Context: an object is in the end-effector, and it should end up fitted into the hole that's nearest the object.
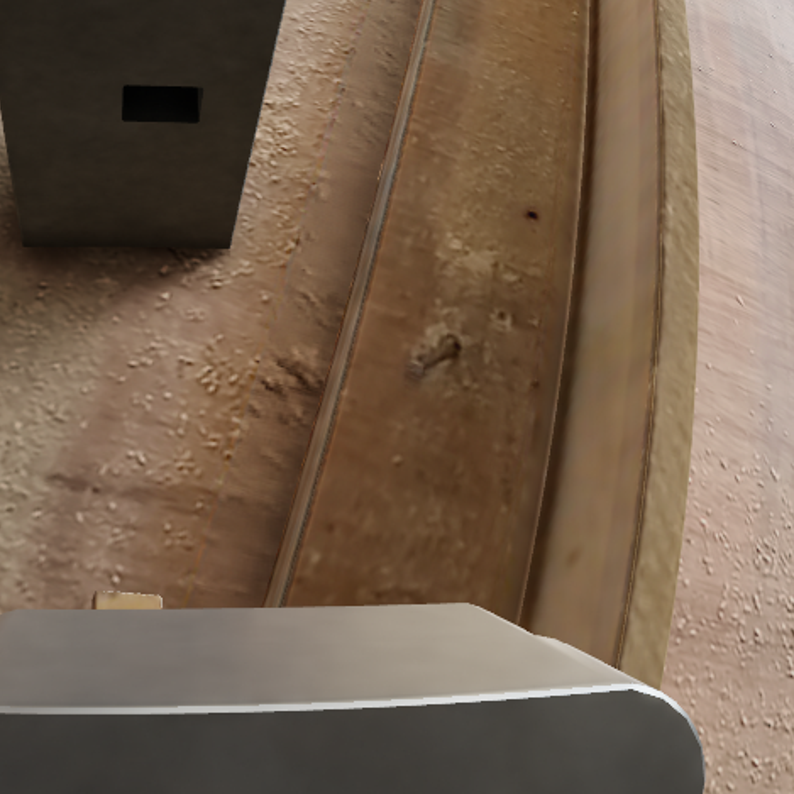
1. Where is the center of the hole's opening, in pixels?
(161, 104)
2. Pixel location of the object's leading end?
(126, 594)
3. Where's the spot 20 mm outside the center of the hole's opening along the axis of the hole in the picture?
(162, 173)
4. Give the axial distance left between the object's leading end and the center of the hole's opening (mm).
106.3 mm
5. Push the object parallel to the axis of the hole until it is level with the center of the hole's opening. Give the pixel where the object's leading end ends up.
(129, 135)
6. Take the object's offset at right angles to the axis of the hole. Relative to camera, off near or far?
Far
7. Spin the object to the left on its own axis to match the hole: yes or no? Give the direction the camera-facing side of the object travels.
Yes
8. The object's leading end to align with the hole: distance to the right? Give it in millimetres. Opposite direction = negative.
7.3
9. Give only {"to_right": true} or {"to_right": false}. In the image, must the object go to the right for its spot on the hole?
{"to_right": true}
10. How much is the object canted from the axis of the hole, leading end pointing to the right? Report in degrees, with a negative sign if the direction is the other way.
0
